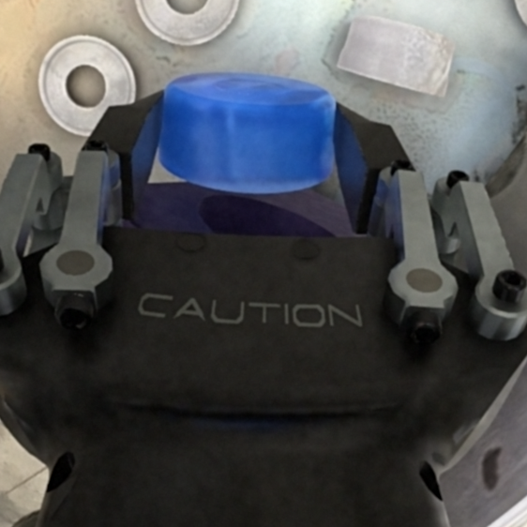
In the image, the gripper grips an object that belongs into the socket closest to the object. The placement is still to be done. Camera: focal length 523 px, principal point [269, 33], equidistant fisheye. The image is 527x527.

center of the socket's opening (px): [277, 231]
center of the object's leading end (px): [245, 159]
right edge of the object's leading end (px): [332, 169]
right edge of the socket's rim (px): [354, 258]
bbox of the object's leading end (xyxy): [157, 134, 332, 194]
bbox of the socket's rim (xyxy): [198, 194, 354, 274]
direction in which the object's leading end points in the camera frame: [-0.08, 0.99, 0.09]

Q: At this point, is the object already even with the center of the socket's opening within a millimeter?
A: no
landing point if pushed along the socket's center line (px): [221, 221]

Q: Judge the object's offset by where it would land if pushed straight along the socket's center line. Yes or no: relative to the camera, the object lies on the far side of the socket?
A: No

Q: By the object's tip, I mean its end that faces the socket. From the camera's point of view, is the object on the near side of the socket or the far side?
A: The near side.

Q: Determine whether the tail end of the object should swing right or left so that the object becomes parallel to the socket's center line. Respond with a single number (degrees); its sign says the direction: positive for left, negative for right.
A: -15

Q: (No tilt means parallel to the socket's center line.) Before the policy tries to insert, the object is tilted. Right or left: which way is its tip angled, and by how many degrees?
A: Right, 15 degrees

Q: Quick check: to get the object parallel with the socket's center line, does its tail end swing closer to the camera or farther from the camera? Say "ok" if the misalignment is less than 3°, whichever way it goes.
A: farther

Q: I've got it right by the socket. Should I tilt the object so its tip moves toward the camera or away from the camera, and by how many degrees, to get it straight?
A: Tip toward the camera, 7°
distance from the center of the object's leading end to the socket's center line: 22 mm
